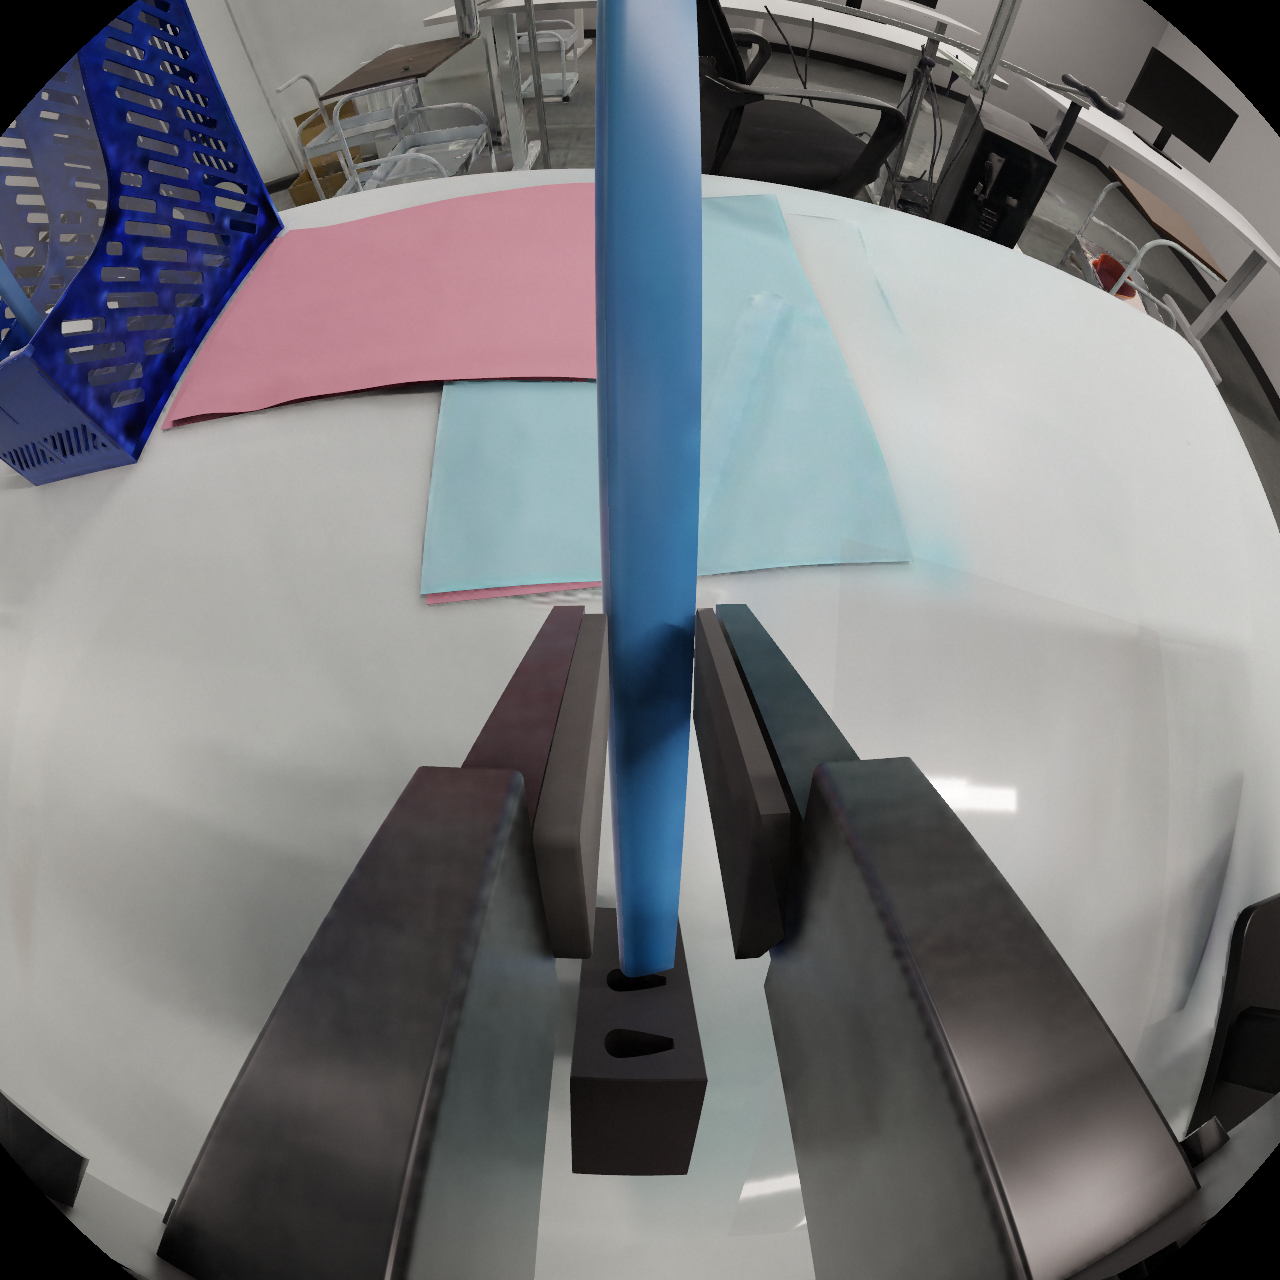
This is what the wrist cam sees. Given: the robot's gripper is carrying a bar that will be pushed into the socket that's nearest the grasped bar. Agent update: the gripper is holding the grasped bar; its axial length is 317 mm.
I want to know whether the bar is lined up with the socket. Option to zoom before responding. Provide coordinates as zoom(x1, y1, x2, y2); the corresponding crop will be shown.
zoom(550, 800, 780, 1030)
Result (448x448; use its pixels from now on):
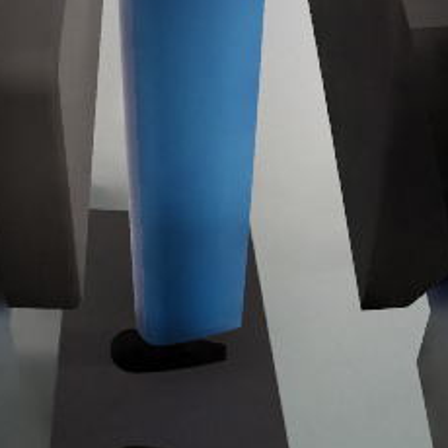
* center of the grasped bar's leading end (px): (188, 319)
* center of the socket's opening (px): (168, 351)
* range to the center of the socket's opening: 15.0 cm
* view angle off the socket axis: 51°
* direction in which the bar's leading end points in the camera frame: [0.00, 0.89, 0.45]
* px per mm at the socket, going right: 7.8
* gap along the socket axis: 6.9 mm
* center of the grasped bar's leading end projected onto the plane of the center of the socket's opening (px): (185, 359)
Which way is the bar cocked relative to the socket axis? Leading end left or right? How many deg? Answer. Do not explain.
right, 2°
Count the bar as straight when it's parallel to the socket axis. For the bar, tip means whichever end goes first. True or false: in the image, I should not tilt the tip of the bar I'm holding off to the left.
False
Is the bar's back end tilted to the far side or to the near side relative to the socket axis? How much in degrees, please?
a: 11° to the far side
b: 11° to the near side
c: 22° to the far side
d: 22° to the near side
d
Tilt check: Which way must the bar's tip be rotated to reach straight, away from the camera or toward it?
The tip must be rotated 22° toward the camera.
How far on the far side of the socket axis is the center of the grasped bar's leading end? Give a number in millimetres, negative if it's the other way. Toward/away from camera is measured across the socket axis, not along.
-1.5
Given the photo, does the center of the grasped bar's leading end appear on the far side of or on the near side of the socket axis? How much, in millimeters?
near side, 1.5 mm
